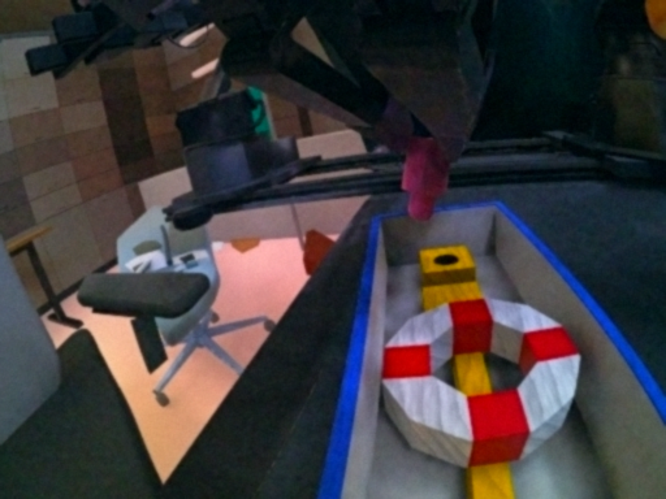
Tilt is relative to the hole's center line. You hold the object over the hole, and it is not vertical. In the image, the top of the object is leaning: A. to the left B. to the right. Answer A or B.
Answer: B
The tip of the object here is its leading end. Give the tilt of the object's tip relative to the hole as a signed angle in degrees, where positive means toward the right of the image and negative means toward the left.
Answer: -15°
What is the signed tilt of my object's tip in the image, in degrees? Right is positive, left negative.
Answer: -15°
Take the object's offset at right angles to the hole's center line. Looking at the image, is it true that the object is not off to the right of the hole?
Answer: Yes
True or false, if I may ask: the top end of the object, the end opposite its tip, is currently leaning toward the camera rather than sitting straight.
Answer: False
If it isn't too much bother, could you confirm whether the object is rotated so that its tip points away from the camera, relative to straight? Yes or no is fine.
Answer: No
